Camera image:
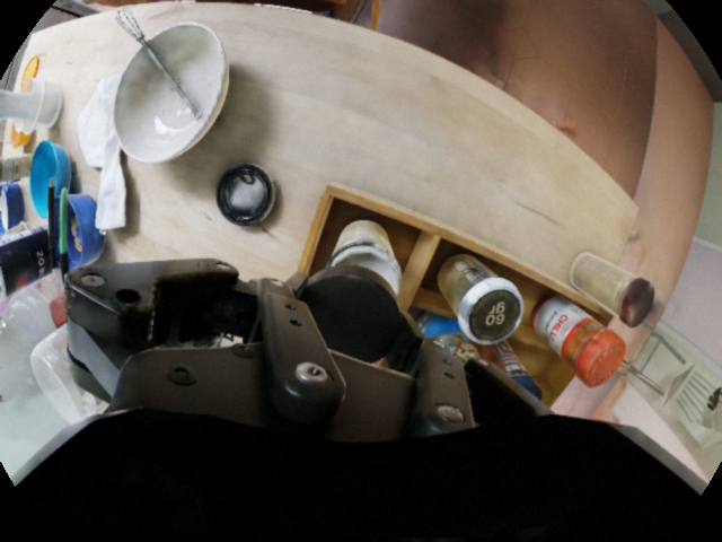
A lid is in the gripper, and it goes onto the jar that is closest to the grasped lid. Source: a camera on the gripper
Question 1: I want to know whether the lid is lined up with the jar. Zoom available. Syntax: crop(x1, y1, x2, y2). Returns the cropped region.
crop(270, 200, 430, 360)
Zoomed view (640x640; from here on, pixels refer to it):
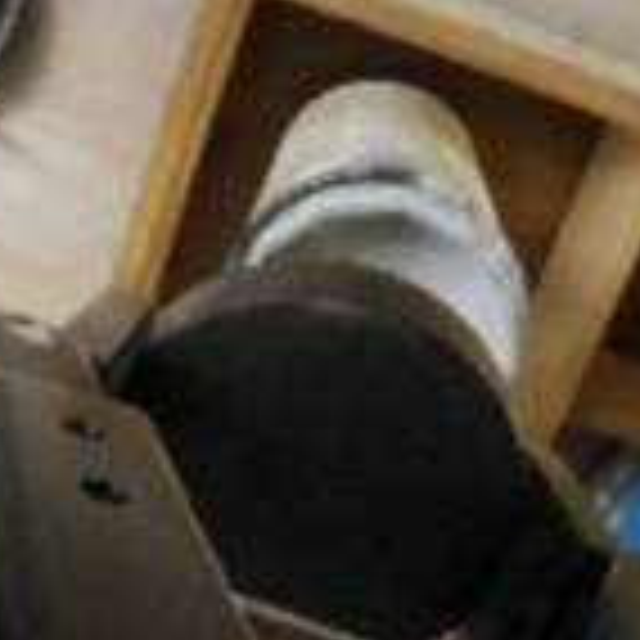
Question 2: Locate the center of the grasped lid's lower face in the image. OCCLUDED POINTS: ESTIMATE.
[312, 453]
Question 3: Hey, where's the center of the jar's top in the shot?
[371, 344]
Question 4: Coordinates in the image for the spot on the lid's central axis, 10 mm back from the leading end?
[307, 495]
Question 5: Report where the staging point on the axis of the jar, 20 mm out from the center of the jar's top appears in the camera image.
[370, 401]
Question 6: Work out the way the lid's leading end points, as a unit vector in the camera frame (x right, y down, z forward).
[0.02, -0.34, 0.94]
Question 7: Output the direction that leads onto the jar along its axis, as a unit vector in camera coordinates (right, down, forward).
[0.01, -0.33, 0.94]
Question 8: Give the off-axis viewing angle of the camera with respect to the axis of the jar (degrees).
22
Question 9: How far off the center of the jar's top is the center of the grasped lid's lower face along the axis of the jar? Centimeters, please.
3.34 cm
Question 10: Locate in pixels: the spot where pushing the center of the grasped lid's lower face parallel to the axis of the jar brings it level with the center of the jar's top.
[325, 348]
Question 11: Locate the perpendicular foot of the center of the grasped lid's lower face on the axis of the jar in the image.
[369, 448]
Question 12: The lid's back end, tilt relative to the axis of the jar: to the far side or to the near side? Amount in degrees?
1 degree to the far side
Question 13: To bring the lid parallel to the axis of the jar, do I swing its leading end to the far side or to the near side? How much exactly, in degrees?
1 degree to the far side
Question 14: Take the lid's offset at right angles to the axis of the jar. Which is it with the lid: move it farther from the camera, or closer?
Move it closer to the camera, 1.2 mm.
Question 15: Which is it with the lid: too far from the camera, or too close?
Too far from the camera, 1.2 mm.
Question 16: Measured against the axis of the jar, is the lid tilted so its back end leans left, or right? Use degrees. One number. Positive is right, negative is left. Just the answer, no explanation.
0
